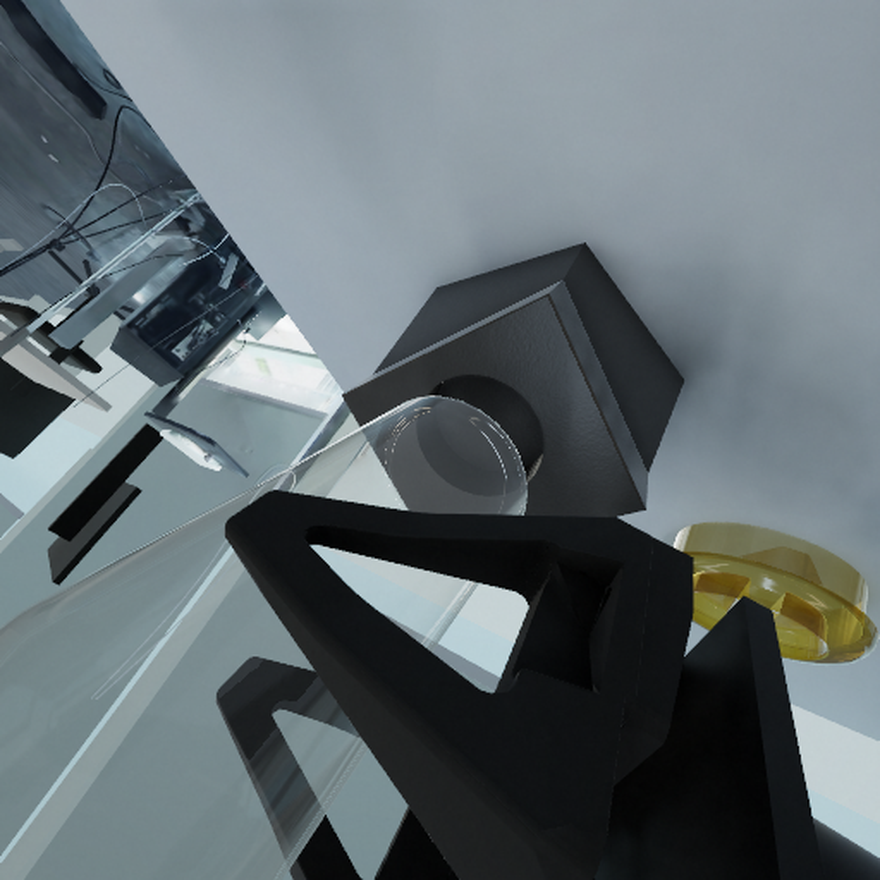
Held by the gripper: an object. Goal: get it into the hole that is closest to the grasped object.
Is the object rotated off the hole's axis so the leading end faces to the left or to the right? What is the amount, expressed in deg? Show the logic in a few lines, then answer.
Leading end at (448, 474)
50 mm back along its center line: (374, 542)
If it were straight, that would be at (390, 553)
The difference has a component of 16.3 px to the left
At about 3.02 px/mm, that's 16.3 / 3.02 = 5.4 mm
Its tail end leans asin(5.4 / 50) = 6° that way, so its leading end points to the right
Answer: right, 6°

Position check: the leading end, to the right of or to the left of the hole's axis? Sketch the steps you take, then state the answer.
Leading end at (448, 474), hole at (477, 438)
Gap along the axis ≈ 57.5 mm
Pushed straight in, it lands at (491, 417)
Its miss has a component of 13.0 px to the right
Scale that way ≈ 1.98 px/mm
Offset = 13.0 / 1.98 = 6.6 mm
Answer: right

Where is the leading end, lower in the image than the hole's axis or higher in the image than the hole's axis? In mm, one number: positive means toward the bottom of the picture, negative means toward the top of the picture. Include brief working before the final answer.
Leading end at (448, 474), hole at (477, 438)
Gap along the axis ≈ 57.5 mm
Pushed straight in, it lands at (491, 417)
Its miss has a component of 22.9 px toward the top of the picture
Scale that way ≈ 1.84 px/mm
Offset = 22.9 / 1.84 = 12.4 mm
Answer: -12.4

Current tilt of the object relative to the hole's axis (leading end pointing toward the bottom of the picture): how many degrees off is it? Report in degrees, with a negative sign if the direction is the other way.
3

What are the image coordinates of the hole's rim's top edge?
(479, 375)

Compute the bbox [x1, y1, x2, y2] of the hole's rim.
[416, 375, 543, 496]

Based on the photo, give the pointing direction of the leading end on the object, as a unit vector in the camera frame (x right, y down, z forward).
[0.47, -0.35, 0.81]

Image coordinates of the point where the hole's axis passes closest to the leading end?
(433, 498)
